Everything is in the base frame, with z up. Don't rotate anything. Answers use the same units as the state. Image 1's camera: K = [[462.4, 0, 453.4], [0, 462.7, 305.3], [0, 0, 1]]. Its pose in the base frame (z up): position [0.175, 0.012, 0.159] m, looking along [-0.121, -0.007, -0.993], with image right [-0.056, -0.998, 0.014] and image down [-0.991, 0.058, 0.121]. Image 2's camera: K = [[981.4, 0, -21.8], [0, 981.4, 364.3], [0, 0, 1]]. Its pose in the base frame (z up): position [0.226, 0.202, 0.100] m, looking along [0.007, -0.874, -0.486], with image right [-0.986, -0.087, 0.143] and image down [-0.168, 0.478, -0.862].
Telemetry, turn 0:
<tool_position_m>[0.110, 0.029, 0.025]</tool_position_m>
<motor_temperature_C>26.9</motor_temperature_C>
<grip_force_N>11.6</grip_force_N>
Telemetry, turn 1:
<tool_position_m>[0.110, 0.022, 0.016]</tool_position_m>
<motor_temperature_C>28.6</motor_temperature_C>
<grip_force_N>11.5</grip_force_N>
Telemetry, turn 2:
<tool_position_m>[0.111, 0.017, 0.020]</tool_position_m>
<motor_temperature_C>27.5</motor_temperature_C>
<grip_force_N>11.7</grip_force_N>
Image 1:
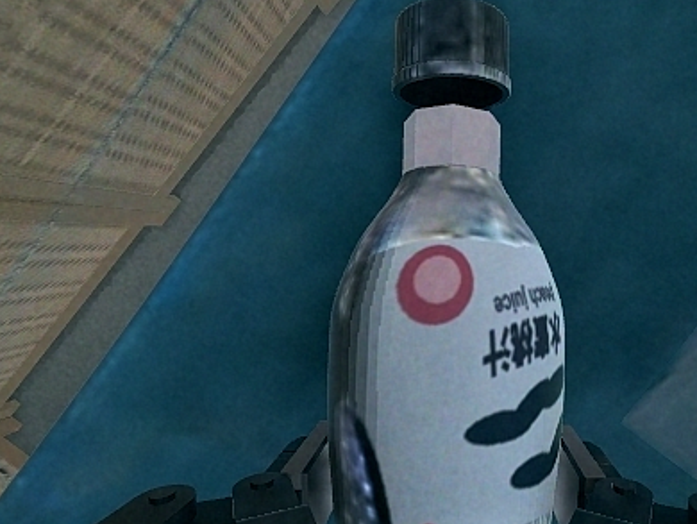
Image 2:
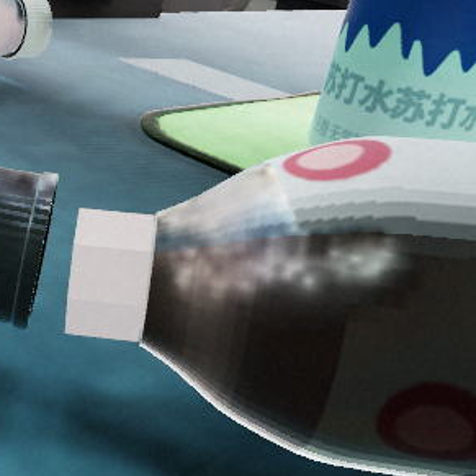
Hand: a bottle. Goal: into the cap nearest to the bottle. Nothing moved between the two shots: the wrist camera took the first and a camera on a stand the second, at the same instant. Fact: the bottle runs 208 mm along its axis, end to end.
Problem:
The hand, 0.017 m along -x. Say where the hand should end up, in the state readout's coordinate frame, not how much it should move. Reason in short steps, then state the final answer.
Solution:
Now at [0.111, 0.017, 0.020]
Move by [-0.017, 0.000, 0.000]
x: 0.111 - 0.017 = 0.094
y: 0.017 + 0.000 = 0.017
z: 0.020 + 0.000 = 0.020
Answer: [0.094, 0.017, 0.020]
